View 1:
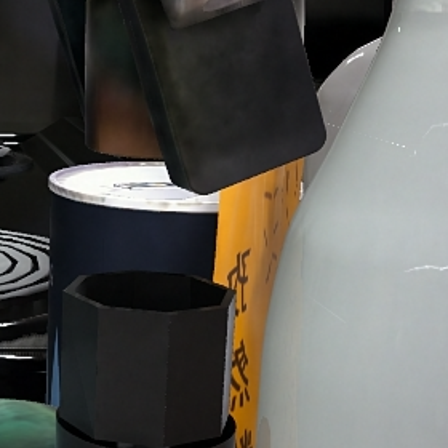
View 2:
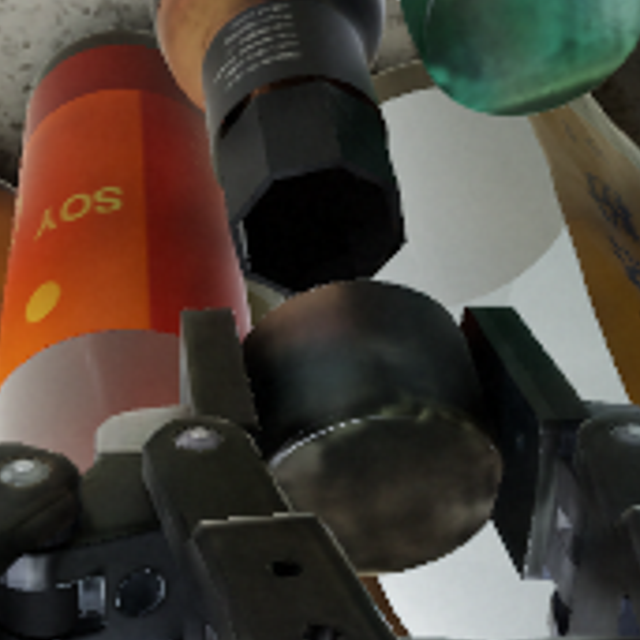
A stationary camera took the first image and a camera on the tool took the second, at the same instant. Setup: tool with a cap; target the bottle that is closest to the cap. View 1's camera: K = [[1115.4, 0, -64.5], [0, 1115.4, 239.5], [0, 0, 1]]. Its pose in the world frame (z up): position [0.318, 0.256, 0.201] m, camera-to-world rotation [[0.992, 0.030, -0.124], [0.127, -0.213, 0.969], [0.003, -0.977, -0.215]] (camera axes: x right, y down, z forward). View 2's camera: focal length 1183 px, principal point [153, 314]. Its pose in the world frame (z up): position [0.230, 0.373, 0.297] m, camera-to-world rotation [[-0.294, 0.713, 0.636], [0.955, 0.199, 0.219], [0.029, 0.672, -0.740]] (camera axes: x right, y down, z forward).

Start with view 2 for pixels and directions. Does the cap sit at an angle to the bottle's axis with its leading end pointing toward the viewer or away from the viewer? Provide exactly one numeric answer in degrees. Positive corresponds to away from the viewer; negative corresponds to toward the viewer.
2
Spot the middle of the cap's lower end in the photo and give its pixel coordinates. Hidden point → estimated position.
[348, 369]
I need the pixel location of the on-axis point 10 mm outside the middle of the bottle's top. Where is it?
[327, 273]
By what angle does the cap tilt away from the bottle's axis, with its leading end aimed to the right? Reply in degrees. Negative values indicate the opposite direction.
0
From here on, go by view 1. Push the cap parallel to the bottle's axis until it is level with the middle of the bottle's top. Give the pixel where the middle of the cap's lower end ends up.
[183, 286]
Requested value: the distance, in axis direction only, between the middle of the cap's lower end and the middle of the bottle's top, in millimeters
23 mm
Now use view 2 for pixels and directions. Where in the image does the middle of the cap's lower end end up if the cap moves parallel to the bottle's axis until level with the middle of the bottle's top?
[326, 265]
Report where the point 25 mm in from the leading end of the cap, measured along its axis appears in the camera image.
[376, 503]
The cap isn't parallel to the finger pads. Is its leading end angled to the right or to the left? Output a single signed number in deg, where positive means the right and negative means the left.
0
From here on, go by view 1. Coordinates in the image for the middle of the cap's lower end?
[190, 145]
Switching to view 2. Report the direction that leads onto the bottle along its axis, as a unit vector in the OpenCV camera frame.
[-0.03, -0.67, 0.74]
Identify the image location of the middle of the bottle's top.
[318, 232]
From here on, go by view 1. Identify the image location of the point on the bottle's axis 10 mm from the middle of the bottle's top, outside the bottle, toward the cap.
[151, 230]
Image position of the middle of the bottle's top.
[148, 290]
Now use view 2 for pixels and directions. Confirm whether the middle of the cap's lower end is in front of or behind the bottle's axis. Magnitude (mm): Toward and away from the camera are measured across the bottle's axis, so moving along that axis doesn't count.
behind, 7 mm
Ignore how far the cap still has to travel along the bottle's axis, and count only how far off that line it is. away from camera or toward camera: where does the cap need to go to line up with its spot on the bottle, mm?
toward camera, 7 mm
